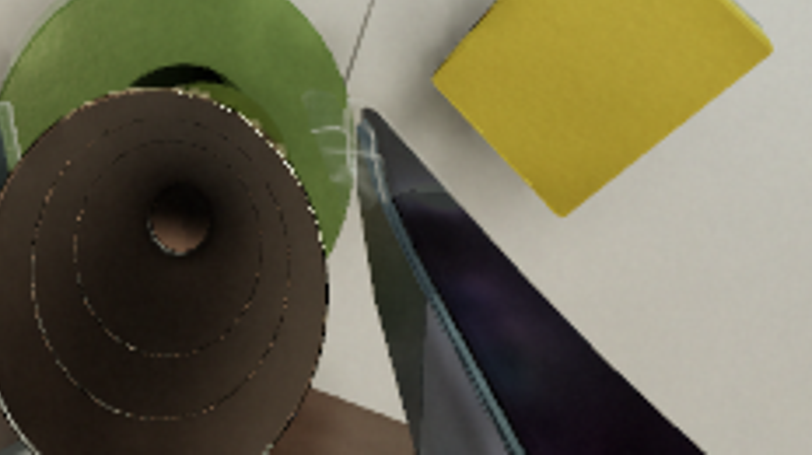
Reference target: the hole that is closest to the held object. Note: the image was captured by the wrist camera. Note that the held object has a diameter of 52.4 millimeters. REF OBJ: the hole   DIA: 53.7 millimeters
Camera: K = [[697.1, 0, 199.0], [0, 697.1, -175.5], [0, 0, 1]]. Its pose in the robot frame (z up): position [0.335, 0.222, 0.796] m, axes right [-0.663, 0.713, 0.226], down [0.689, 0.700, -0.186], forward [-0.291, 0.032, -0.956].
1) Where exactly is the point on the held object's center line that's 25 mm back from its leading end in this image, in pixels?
(197, 188)

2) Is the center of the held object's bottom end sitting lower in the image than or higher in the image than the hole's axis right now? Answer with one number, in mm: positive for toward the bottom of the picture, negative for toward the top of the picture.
2

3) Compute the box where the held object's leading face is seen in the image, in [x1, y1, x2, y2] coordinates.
[112, 82, 293, 285]

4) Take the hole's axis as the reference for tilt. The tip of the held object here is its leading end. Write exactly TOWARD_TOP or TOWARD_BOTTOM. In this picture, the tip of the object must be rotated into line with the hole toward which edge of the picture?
TOWARD_TOP

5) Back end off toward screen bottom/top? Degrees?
Toward screen top, 11°

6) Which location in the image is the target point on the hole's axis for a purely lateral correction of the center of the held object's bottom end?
(193, 170)

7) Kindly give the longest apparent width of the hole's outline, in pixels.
185 px

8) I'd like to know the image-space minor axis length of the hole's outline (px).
165 px

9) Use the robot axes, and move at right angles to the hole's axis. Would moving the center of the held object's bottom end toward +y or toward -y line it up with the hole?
-y

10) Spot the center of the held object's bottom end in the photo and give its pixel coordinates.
(202, 179)

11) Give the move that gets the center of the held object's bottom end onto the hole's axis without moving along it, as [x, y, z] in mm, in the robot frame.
[0.0, -3.5, 0.0]

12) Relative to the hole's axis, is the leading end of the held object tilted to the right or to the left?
Right

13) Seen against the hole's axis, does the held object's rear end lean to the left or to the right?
Left

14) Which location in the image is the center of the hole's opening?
(181, 153)

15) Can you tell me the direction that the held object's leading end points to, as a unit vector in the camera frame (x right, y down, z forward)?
[0.06, 0.37, 0.93]

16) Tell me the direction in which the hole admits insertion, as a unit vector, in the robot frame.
[0.00, 0.00, -1.00]
